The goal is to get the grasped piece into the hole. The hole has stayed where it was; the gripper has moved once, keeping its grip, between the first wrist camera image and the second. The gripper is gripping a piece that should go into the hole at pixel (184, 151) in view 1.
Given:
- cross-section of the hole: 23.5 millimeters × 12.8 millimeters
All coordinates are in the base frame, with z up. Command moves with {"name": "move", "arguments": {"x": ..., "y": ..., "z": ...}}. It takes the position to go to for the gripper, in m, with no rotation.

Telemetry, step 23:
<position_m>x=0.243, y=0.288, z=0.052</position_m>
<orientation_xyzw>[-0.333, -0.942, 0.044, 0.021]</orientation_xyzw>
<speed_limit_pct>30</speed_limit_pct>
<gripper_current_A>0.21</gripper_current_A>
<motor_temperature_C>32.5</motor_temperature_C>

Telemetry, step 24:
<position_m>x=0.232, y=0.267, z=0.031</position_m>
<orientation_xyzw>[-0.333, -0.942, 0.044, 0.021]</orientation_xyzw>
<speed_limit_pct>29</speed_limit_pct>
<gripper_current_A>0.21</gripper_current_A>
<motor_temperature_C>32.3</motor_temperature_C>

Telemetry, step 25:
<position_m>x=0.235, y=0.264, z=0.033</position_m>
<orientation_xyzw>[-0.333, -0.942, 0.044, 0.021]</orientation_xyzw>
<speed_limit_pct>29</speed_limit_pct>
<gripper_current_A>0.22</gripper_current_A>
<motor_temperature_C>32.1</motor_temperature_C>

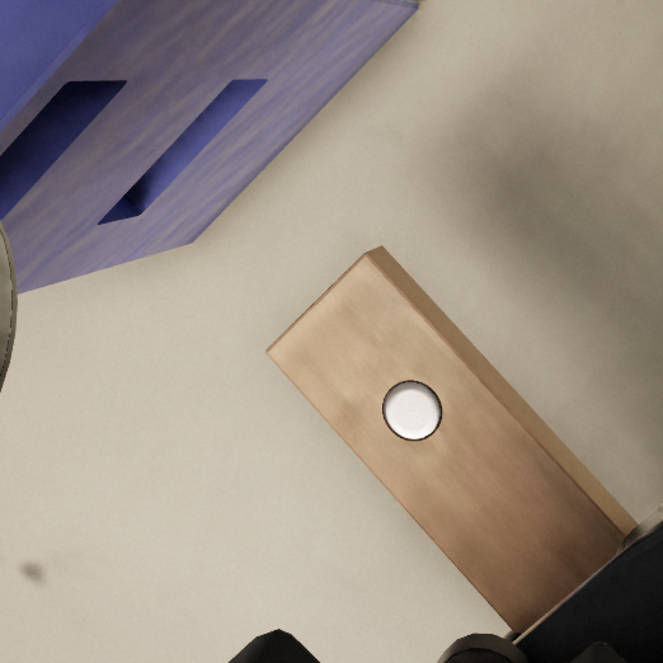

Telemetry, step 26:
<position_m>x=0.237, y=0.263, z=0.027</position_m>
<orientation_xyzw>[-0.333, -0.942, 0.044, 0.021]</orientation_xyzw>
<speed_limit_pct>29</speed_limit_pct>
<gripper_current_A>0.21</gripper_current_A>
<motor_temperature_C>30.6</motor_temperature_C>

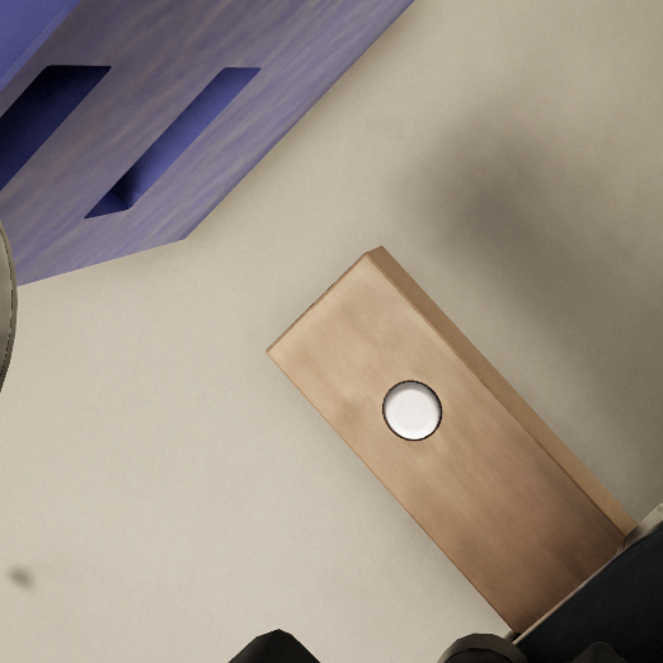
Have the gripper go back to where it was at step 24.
{"name": "move", "arguments": {"x": 0.232, "y": 0.267, "z": 0.031}}
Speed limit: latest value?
29%
